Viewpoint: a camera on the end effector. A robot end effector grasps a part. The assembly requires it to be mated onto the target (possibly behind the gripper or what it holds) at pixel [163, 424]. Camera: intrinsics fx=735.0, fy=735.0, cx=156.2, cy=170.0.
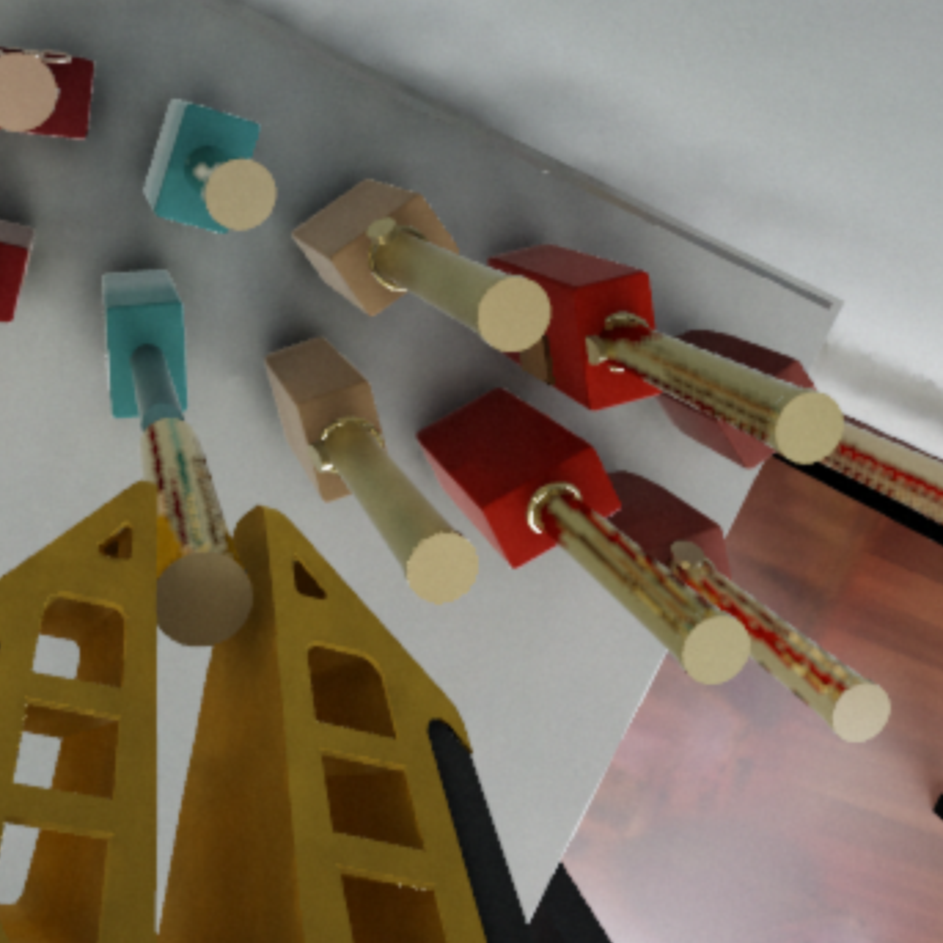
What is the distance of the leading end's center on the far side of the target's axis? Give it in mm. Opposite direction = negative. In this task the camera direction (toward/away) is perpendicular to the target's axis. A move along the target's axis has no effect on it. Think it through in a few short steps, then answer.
Leading end at [169, 447], target at [163, 424]
Gap along the axis ≈ 7.0 mm
Pushed straight on, it lands at [165, 431]
Its miss has a component of 8.0 px away from the camera
Scale that way ≈ 4.48 px/mm
Offset = 8.0 / 4.48 = 1.8 mm
Answer: 1.8
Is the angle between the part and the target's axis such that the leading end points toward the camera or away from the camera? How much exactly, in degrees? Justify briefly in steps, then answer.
If it were straight, the part would be seen about 27° from end-on
It's seen about 28° from end-on
Its rear end leans 28 - 27 = 1° away from the camera, so its leading end points toward the camera
Answer: toward, 1°
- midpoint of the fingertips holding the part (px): [201, 498]
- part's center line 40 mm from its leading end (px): [197, 578]
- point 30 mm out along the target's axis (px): [181, 500]
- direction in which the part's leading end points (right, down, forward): [-0.09, -0.12, 0.99]
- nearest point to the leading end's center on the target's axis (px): [166, 439]
